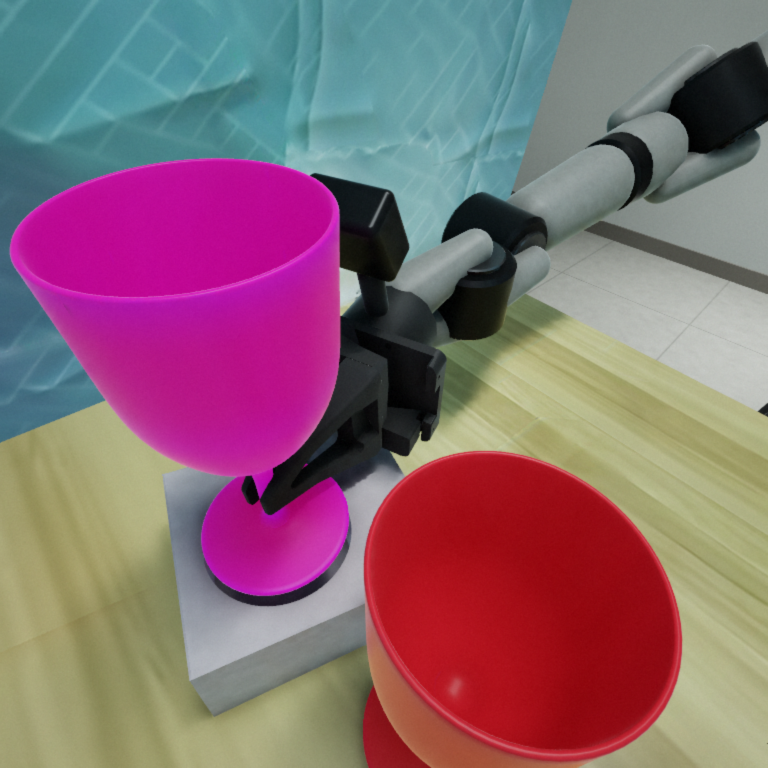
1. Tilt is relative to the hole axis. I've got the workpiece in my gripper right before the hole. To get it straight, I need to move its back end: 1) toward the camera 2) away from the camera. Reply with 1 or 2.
2
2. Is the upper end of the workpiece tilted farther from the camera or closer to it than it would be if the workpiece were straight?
closer
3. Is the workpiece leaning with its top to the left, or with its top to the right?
Top to the left
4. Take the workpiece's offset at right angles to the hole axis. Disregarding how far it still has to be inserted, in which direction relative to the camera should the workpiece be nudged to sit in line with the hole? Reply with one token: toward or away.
away
